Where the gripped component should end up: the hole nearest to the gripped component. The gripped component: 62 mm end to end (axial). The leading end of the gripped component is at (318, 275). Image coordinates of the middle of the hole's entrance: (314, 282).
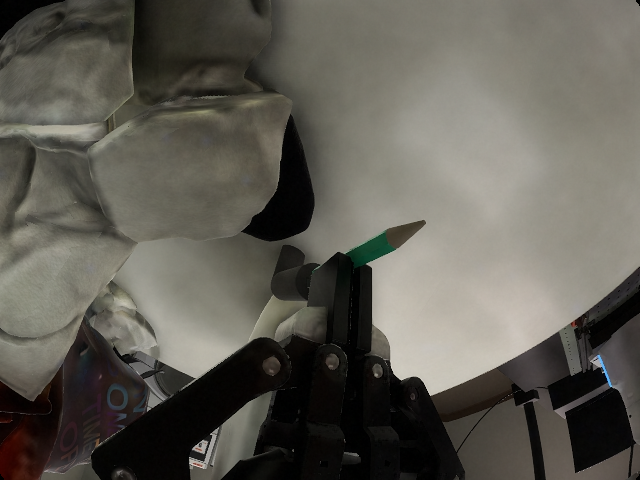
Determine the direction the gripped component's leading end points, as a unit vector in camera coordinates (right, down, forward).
[-0.54, 0.36, 0.76]
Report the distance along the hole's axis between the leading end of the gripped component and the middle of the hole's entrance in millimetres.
8.1 mm
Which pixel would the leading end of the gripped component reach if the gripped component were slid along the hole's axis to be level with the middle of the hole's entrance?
(312, 276)
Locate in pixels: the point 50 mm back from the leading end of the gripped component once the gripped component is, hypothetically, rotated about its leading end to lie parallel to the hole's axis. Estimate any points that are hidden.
(384, 262)
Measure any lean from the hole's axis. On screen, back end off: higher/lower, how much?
Higher, 9°
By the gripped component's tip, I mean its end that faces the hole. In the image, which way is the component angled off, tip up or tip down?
Tip down
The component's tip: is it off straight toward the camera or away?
Toward, by 11°.
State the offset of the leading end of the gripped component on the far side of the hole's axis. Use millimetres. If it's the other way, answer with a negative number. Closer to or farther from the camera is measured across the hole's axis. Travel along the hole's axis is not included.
-0.5
